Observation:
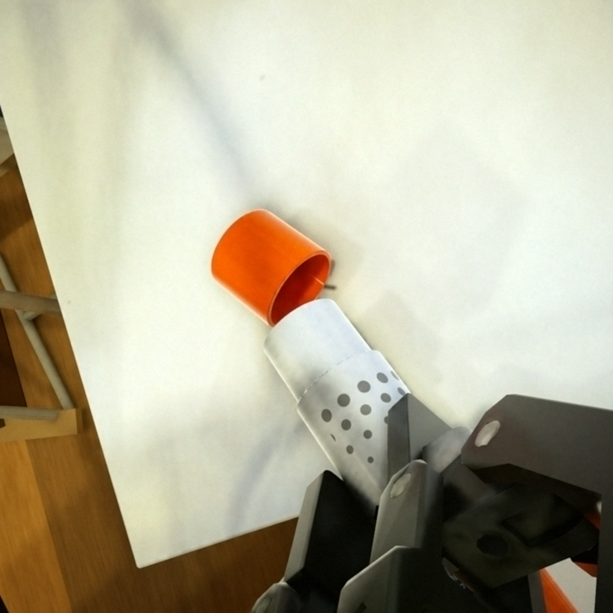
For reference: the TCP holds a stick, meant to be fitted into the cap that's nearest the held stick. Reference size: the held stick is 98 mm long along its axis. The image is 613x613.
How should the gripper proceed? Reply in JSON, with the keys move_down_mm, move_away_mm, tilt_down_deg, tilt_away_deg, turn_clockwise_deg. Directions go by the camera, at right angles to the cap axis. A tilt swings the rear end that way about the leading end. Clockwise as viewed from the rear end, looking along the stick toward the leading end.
{"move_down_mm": -8.3, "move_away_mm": 6.5, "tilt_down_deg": -15, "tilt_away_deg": 3, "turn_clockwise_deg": 0}
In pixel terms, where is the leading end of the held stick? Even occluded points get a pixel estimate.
(300, 327)
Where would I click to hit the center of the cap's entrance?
(300, 290)
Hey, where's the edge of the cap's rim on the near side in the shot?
(286, 278)
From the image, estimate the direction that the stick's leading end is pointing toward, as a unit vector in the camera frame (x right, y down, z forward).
[-0.54, -0.73, 0.42]
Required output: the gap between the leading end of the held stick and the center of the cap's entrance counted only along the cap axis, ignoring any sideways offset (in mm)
9.5
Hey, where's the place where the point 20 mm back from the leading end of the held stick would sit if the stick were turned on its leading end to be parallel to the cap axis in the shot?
(356, 371)
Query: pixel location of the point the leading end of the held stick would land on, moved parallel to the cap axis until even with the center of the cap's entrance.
(275, 308)
